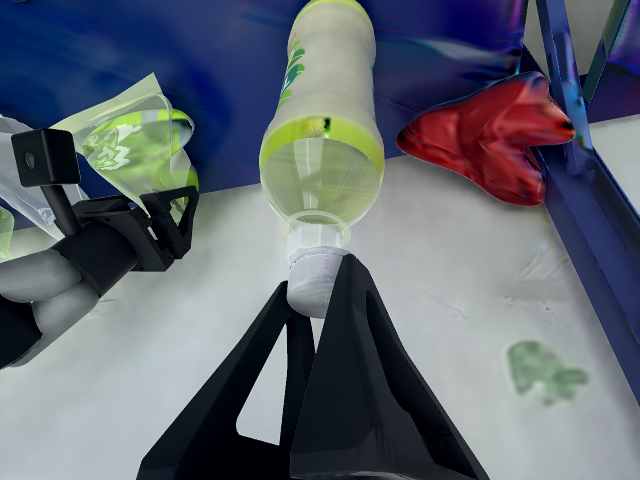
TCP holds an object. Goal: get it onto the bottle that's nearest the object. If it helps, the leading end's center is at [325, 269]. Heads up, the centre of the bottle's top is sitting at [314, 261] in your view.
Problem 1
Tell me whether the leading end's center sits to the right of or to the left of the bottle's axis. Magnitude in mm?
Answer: 5 mm right
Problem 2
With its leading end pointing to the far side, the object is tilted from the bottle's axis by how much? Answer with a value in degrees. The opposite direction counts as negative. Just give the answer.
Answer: +5
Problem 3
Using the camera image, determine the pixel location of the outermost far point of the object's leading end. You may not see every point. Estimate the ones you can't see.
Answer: [324, 289]
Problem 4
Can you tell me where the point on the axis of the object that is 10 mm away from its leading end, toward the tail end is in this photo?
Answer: [325, 289]
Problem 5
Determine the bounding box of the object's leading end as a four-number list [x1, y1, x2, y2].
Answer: [289, 246, 362, 289]
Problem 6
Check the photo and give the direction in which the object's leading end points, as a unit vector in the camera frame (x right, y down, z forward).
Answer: [0.04, -0.75, 0.66]
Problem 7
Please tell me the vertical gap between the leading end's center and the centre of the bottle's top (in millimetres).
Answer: 4
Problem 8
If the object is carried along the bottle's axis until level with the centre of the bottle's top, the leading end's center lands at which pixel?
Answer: [326, 261]
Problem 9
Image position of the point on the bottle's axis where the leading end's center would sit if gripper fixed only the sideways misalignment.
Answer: [313, 268]
